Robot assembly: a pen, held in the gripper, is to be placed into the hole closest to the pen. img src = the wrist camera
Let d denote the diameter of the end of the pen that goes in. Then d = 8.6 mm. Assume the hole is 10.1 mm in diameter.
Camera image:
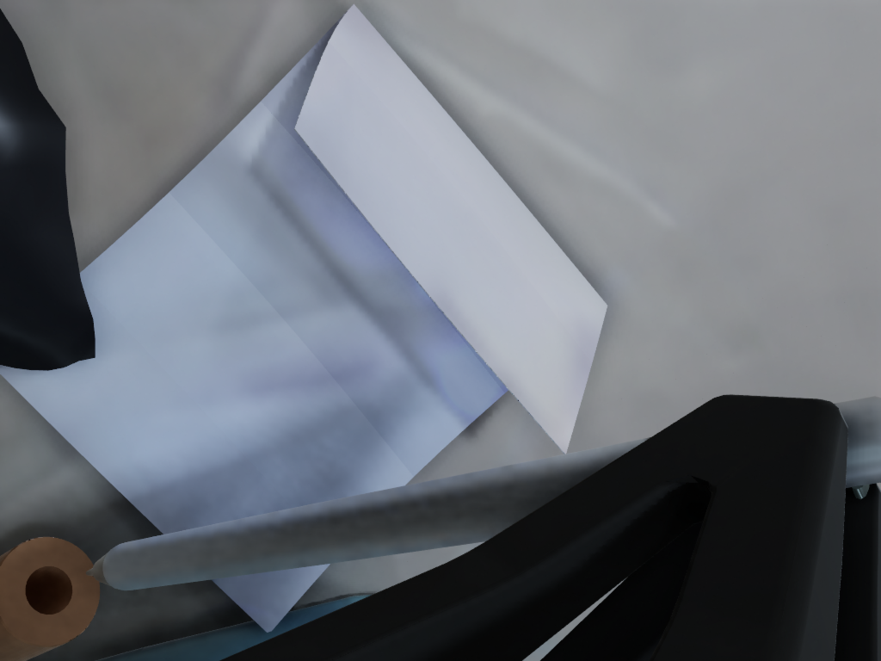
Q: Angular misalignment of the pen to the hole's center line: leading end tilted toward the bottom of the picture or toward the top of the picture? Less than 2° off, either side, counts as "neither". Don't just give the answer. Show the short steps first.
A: Leading end at (87, 573)
50 mm back along its center line: (267, 543)
If it were straight, that would be at (240, 493)
The difference has a component of 56.8 px toward the bottom of the picture
At about 6.51 px/mm, that's 56.8 / 6.51 = 8.7 mm
Its rear end leans asin(8.7 / 50) = 10° that way, so its leading end points toward the top of the picture
=> Up

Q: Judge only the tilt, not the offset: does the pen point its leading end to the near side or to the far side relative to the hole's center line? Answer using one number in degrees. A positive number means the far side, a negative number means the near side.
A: -1

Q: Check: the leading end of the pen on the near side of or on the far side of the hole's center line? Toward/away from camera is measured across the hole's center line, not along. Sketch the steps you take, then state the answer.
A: Leading end at (87, 573), hole at (49, 590)
Gap along the axis ≈ 30.8 mm
Pushed straight in, it lands at (16, 609)
Its miss has a component of 38.0 px to the near side
Scale that way ≈ 4.84 px/mm
Offset = 38.0 / 4.84 = 7.9 mm
=> Near side

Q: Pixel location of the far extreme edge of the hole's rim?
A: (70, 579)

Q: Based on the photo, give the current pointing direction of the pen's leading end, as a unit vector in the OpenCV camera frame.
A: [-0.77, 0.24, 0.59]

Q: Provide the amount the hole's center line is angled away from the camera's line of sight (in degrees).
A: 27°

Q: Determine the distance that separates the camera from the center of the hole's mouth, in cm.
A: 22.8 cm

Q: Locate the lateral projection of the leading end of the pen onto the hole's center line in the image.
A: (121, 552)
